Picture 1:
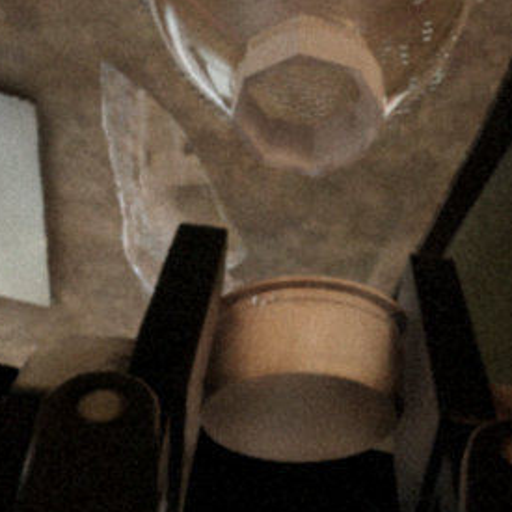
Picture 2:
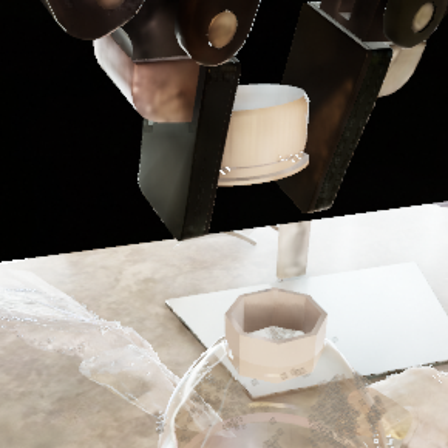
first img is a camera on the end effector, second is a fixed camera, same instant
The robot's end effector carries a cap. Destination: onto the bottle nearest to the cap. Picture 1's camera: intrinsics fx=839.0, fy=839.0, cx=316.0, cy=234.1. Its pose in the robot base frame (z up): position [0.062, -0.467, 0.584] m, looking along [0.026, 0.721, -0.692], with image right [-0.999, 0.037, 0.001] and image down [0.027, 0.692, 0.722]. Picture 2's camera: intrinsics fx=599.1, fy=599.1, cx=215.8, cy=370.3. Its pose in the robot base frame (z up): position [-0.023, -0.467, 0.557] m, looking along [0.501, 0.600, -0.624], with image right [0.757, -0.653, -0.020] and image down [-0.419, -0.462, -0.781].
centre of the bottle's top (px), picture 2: (276, 313)
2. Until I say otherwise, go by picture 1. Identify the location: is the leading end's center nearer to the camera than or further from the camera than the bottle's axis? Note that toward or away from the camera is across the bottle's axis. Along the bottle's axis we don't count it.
further
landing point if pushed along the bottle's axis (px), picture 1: (306, 182)
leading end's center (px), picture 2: (240, 165)
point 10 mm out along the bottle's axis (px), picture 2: (278, 277)
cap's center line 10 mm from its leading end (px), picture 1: (304, 395)
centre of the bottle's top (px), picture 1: (306, 119)
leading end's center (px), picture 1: (305, 333)
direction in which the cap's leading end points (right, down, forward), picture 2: [0.07, 0.82, 0.57]
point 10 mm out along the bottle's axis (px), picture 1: (306, 160)
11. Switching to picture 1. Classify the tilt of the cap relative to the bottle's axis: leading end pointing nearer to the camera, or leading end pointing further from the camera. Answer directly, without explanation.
nearer
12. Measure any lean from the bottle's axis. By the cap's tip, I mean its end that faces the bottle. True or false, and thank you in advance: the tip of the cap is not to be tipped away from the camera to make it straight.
False
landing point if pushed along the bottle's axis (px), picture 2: (239, 291)
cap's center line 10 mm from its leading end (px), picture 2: (238, 117)
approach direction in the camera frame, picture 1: [0.00, -0.72, 0.69]
